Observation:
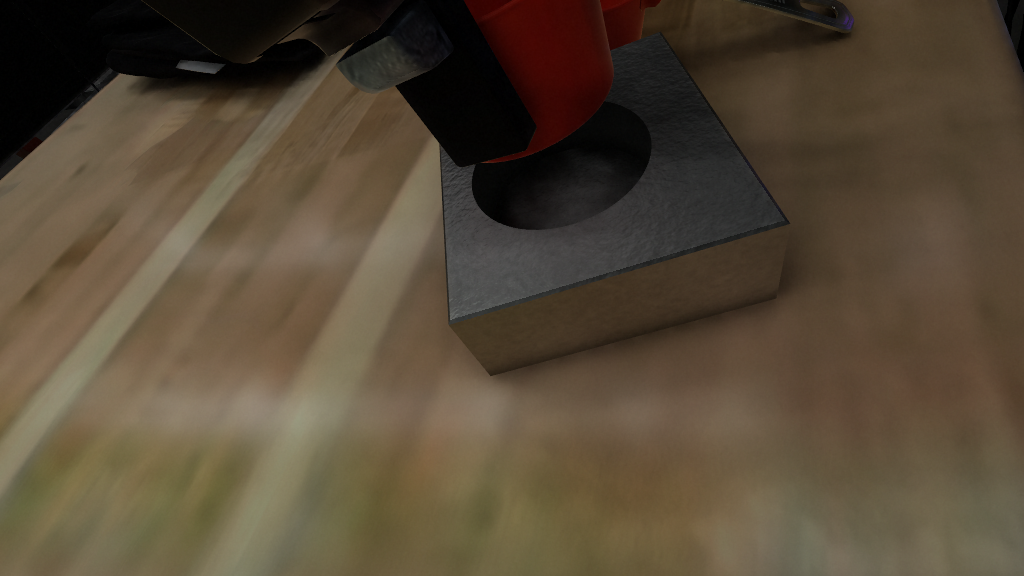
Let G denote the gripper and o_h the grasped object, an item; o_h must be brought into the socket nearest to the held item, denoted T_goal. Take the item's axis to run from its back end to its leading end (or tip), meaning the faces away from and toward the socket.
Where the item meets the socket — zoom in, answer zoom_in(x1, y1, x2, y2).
zoom_in(430, 0, 780, 350)
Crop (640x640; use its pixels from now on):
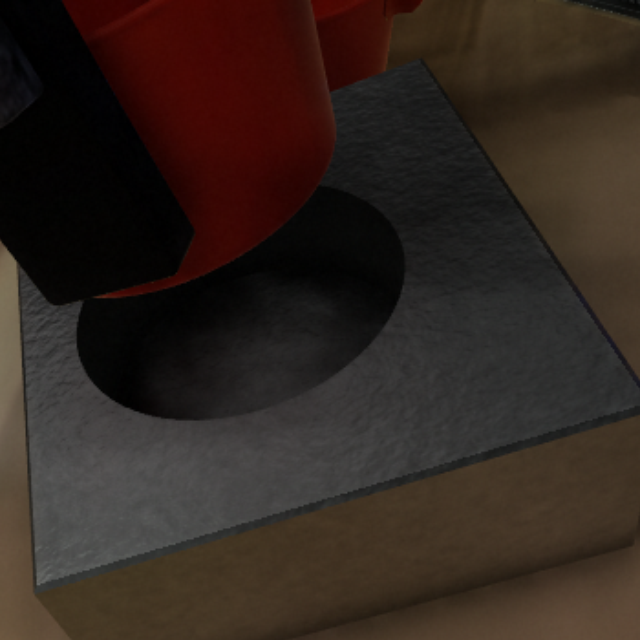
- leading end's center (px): (177, 197)
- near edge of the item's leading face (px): (203, 283)
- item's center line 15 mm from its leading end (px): (141, 107)
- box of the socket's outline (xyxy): [77, 182, 404, 419]
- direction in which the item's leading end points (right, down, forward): [0.37, 0.60, 0.71]
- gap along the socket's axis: 12 mm
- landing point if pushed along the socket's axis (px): (199, 259)
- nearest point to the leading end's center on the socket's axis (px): (211, 227)
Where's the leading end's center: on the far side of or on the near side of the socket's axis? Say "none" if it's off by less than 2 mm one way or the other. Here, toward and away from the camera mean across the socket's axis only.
far side
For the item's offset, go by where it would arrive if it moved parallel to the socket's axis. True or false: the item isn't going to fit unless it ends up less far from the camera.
True
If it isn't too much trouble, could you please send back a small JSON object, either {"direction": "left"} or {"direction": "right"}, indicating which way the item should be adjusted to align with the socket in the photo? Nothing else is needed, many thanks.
{"direction": "right"}
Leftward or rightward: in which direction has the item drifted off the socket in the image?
Leftward
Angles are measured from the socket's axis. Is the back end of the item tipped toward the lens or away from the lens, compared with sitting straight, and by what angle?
Away from the lens, 5°
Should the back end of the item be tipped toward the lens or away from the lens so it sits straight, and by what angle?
Toward the lens, 5°
